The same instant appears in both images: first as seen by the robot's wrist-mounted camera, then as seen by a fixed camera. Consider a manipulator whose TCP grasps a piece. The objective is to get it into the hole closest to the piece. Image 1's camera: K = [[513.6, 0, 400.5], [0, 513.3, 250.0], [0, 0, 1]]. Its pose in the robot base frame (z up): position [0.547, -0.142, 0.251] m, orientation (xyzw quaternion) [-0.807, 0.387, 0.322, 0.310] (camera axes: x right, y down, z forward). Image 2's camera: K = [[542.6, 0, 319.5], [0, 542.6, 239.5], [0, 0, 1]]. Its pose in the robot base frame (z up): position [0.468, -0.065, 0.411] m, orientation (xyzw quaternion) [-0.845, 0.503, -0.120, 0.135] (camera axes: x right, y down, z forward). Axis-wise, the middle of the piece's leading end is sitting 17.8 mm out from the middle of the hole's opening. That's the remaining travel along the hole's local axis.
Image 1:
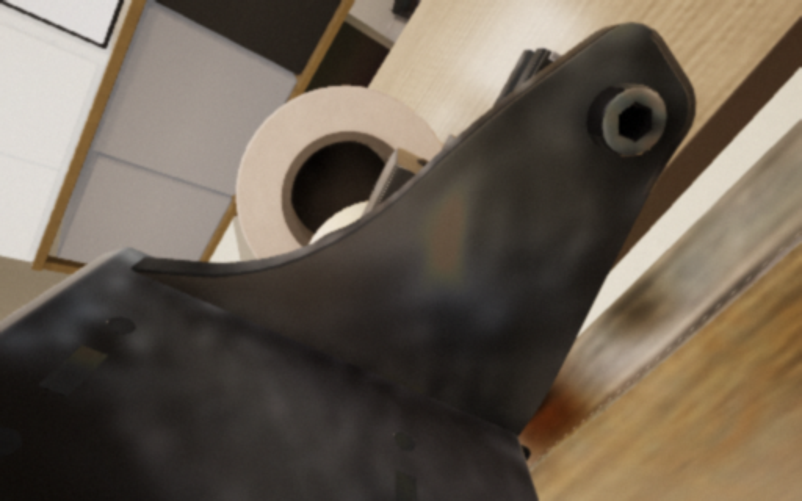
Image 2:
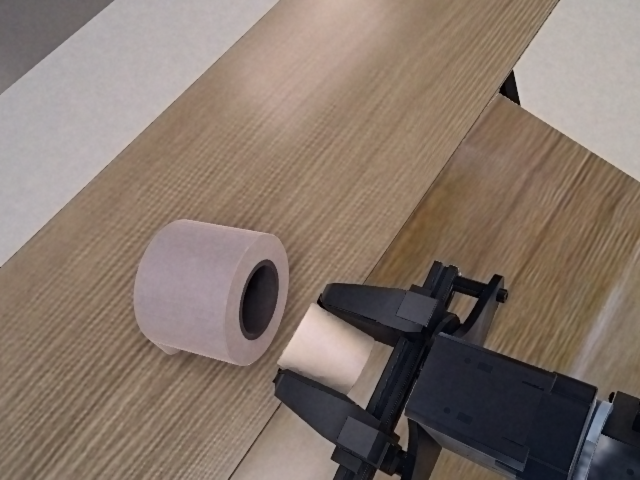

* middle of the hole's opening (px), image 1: [350, 199]
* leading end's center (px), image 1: [361, 254]
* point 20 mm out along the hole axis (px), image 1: [361, 212]
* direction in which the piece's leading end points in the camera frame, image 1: [-0.48, -0.54, 0.69]
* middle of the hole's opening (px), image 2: [260, 299]
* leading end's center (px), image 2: [294, 332]
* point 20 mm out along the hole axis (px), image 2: [302, 309]
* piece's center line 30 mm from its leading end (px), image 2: [356, 368]
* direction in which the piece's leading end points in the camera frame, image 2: [-0.86, -0.50, 0.03]
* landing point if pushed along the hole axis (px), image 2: [256, 323]
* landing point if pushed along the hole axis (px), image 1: [351, 238]
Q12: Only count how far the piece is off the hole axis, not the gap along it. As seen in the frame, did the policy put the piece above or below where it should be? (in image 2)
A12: Below
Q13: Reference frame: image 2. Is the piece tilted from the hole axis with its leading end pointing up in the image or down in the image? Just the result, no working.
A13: up
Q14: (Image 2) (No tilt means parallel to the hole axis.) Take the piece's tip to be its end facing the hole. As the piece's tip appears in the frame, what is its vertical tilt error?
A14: Tip tilted up
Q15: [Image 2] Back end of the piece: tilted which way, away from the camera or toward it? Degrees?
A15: Away from the camera, 22°
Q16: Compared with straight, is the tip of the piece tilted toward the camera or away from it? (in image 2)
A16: The tip is tilted 22° toward the camera.
